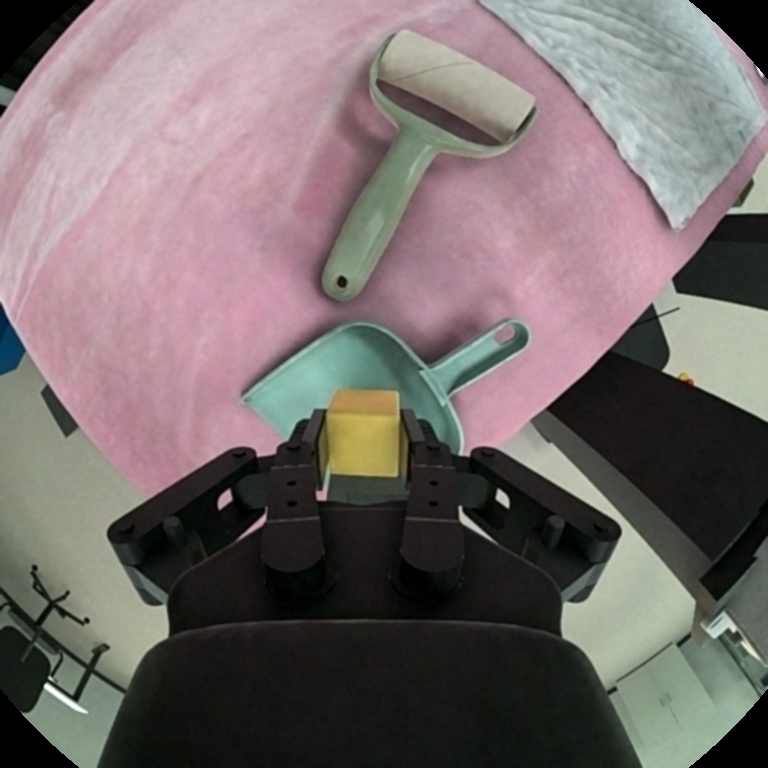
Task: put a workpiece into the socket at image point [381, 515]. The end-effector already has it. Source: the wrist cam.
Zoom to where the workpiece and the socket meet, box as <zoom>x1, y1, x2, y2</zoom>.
<zoom>260, 390, 490, 620</zoom>
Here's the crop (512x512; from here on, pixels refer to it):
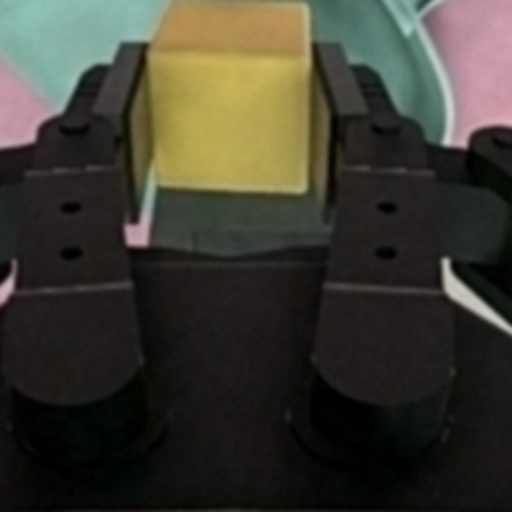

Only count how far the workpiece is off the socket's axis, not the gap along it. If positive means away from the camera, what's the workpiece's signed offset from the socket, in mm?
+20.9 mm

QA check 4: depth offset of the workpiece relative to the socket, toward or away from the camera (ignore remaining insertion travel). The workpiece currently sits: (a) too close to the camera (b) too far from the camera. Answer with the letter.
b

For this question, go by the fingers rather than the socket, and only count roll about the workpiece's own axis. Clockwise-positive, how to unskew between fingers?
-4°

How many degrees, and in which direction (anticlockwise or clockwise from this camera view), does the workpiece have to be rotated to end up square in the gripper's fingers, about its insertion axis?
4°, anticlockwise

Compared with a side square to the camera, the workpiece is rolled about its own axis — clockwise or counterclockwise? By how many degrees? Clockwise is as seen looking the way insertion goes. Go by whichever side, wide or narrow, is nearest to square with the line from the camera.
Clockwise, 4°

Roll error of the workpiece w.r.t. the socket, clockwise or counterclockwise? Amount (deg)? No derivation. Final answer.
Clockwise, 5°
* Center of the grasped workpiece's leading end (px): (235, 153)
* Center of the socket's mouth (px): (269, 279)
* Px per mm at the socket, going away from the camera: 2.9
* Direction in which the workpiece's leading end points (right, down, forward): [-0.02, 0.95, 0.30]
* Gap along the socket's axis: 19.2 mm
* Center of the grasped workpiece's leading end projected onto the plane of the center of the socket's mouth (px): (235, 222)
